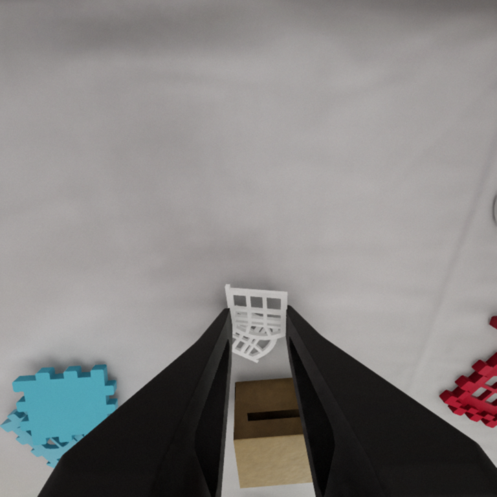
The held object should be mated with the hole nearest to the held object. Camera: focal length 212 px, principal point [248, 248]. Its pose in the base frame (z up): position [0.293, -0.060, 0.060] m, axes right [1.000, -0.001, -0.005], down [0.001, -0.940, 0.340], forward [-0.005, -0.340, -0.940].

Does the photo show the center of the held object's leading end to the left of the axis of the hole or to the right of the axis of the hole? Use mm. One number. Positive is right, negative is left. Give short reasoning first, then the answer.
Leading end at [258, 338], hole at [275, 414]
Gap along the axis ≈ 40.3 mm
Pushed straight in, it lands at [262, 391]
Its miss has a component of 12.8 px left
Scale that way ≈ 1.74 px/mm
Offset = 12.8 / 1.74 = 7.4 mm
So: -7.4
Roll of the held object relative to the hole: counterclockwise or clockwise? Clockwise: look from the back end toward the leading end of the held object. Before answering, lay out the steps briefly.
Across its leading end, its midline runs from [245, 336] to [272, 339]
Matched to the hole, that would run from [244, 339] to [272, 337]
So it's rolled about 13° clockwise
So: clockwise
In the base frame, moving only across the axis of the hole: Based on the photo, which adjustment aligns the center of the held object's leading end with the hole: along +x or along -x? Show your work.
Move right ≈ 7.3 mm, along [1.00, 0.06, 0.04]
Move to the far side ≈ -13.3 mm, along [0.04, 0.00, -1.00]
x: 7.3 × 1.0 + -13.3 × 0.04 = 6.8 mm
So: +x
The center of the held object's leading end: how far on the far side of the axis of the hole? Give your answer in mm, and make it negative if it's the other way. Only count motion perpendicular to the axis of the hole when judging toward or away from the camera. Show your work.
Leading end at [258, 338], hole at [275, 414]
Gap along the axis ≈ 40.3 mm
Pushed straight in, it lands at [262, 391]
Its miss has a component of 23.6 px to the far side
Scale that way ≈ 1.78 px/mm
Offset = 23.6 / 1.78 = 13.3 mm
So: 13.3
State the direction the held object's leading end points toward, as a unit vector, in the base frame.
[0.06, -0.99, -0.14]
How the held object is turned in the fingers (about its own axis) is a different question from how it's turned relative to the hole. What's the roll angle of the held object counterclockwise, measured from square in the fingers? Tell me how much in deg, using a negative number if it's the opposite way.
-11
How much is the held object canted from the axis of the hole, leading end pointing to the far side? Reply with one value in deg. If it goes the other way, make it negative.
8
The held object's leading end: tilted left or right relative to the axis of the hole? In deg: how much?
0 degrees
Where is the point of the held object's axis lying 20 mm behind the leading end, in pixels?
[257, 310]
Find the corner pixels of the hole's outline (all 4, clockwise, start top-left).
[247, 413], [303, 408], [305, 416], [247, 421]
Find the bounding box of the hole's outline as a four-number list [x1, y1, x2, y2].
[247, 408, 305, 421]
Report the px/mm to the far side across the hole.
2.0
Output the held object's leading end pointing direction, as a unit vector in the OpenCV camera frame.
[0.07, 0.88, 0.47]
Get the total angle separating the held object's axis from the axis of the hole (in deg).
8
